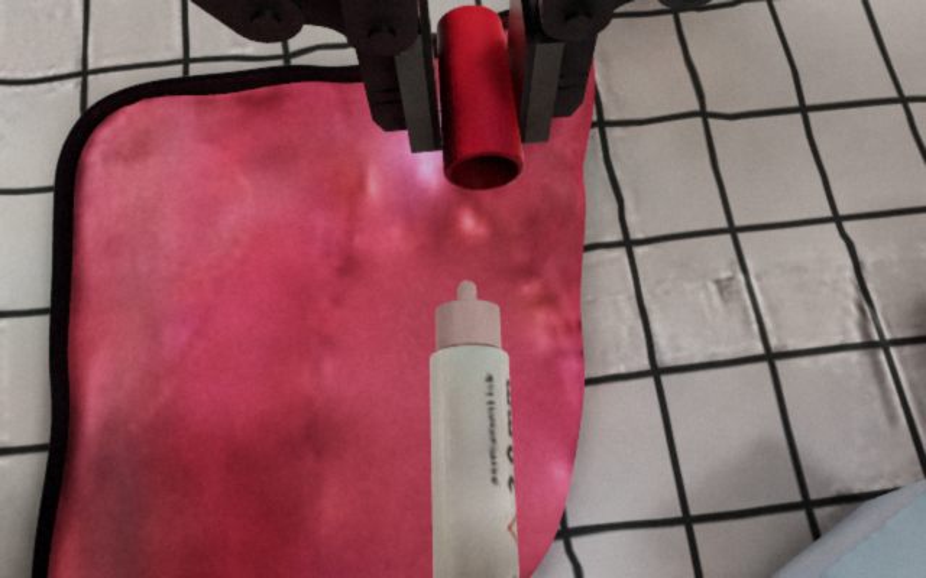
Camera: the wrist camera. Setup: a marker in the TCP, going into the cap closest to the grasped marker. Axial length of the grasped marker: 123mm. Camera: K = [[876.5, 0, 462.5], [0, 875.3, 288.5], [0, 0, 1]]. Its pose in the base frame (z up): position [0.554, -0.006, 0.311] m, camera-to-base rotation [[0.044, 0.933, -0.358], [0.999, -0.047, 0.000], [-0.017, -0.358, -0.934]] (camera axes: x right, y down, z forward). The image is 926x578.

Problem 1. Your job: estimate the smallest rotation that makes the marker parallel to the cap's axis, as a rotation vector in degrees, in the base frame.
[0, -1, 3]
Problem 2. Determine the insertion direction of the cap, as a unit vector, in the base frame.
[-1.00, -0.04, 0.00]
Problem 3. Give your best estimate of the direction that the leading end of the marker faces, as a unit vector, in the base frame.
[-1.00, 0.01, 0.02]
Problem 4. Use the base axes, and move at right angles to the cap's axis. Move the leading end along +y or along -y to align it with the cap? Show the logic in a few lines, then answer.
Move right ≈ 5.7 mm, along [-0.04, 1.00, 0.04]
Move to the far side ≈ -4.0 mm, along [0.00, 0.04, -1.00]
y: 5.7 × 1.0 + -4.0 × 0.04 = 5.5 mm
Answer: +y
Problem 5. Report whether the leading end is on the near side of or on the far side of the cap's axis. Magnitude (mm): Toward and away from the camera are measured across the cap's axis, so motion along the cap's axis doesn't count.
4.0 mm to the far side
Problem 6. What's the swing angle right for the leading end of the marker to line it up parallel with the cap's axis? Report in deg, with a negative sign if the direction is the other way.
-3
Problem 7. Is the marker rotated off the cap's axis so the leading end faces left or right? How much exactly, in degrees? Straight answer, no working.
3 deg right
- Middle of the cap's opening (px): (484, 172)
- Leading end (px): (466, 280)
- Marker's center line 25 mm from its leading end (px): (470, 405)
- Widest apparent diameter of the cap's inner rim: 69 px
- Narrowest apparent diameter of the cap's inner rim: 33 px
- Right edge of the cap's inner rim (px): (518, 169)
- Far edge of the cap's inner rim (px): (485, 188)
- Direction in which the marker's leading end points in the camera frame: [-0.03, -0.94, 0.34]
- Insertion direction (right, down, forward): [-0.08, -0.93, 0.36]
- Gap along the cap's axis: 21.4 mm
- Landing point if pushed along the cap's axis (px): (457, 184)
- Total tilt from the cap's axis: 3 deg
